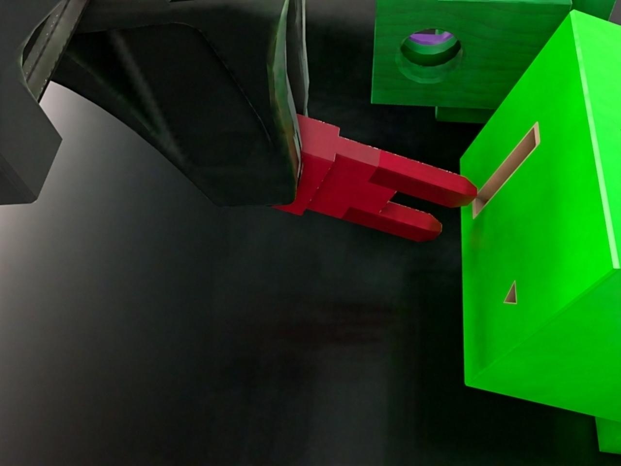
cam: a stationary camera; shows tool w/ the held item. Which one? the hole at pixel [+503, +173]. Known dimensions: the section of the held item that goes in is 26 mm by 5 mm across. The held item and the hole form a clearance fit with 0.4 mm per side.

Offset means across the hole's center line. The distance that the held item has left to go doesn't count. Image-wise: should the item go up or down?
Up
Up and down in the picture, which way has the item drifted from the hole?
Down
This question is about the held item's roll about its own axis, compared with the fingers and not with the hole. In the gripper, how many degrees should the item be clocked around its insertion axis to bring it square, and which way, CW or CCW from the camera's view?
6° CCW
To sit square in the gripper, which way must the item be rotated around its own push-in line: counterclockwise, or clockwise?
It must be rotated counterclockwise, by 6 degrees.
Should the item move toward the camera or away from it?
toward
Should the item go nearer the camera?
Yes
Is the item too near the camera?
No
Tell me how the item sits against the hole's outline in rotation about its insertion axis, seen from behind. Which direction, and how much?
Clockwise, 6 degrees
